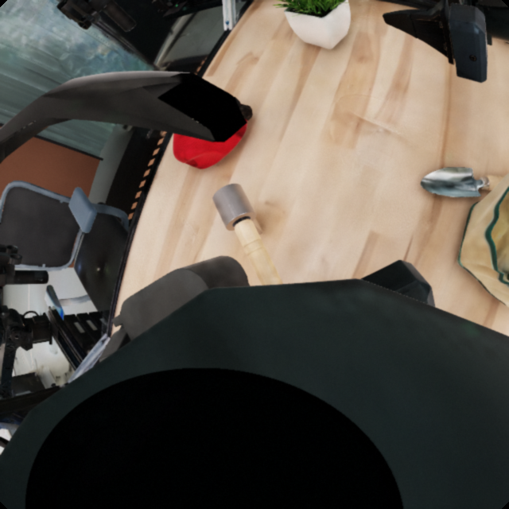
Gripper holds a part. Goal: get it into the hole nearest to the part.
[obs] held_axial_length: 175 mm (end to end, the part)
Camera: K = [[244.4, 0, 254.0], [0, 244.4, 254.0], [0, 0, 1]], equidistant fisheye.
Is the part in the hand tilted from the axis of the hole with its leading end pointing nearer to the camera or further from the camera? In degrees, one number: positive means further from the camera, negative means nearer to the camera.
-11.2

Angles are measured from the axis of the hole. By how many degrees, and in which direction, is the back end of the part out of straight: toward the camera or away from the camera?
11.2°, away from the camera

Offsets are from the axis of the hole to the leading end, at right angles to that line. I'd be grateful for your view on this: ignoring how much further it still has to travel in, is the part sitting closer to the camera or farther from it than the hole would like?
closer

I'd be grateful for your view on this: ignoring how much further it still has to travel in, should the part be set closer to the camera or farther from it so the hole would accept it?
farther

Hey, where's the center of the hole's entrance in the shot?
(241, 221)

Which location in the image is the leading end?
(241, 221)

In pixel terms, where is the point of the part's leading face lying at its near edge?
(240, 220)

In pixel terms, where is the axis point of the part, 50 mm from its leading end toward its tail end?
(268, 275)

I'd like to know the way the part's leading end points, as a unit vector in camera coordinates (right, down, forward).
[-0.45, -0.89, 0.04]

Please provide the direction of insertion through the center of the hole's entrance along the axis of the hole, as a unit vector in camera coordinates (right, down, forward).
[-0.43, -0.87, 0.23]

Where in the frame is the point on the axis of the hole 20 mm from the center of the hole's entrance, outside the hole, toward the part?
(251, 240)

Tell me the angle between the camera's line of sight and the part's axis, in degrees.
79.5 degrees

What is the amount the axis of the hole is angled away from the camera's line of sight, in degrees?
68.3 degrees

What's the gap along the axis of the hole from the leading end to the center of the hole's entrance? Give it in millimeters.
5.2 mm

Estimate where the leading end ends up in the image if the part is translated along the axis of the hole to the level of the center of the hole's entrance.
(239, 216)

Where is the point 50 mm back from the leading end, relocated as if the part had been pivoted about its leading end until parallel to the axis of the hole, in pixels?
(268, 275)

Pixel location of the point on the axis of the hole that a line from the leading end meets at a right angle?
(243, 226)
